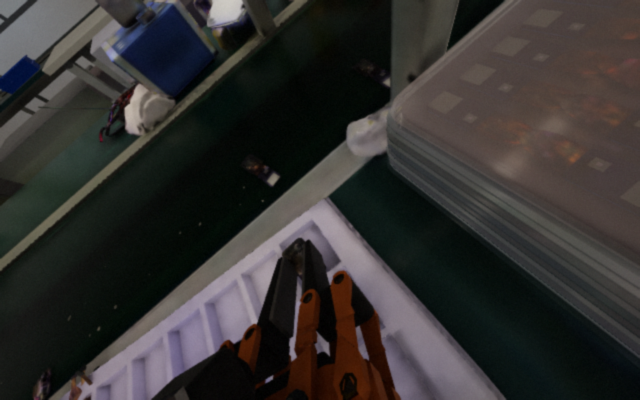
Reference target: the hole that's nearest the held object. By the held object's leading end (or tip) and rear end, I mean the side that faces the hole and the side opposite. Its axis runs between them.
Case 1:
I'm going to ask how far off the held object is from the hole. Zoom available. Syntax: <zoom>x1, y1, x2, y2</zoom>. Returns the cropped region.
<zoom>250, 210, 400, 360</zoom>
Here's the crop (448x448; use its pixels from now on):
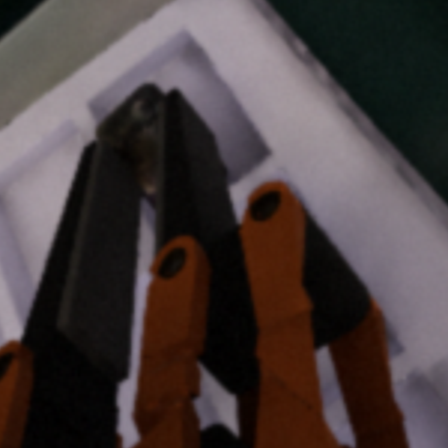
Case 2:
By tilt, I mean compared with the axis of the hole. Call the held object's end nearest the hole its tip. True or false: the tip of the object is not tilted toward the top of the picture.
False
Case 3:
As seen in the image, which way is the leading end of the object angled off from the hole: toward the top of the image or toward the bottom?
top
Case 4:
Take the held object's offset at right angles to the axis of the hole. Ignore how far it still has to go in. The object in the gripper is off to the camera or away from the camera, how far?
To the camera, 4.4 mm.
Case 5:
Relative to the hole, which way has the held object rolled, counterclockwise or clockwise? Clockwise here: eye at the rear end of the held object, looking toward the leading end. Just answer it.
counterclockwise
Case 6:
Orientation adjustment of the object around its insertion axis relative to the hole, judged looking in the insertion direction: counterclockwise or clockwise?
clockwise
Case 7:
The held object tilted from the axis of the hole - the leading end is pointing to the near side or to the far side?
far side
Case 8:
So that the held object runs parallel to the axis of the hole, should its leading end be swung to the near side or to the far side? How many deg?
near side, 14°
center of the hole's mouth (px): (172, 126)
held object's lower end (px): (161, 152)
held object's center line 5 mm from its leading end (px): (157, 156)
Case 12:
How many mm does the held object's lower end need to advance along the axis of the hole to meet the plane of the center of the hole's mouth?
Can't tell exactly from this far: about 8 to 29 mm. A closer look would help.
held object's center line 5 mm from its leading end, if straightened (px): (154, 150)
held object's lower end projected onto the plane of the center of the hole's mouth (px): (176, 155)
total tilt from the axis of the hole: 21°
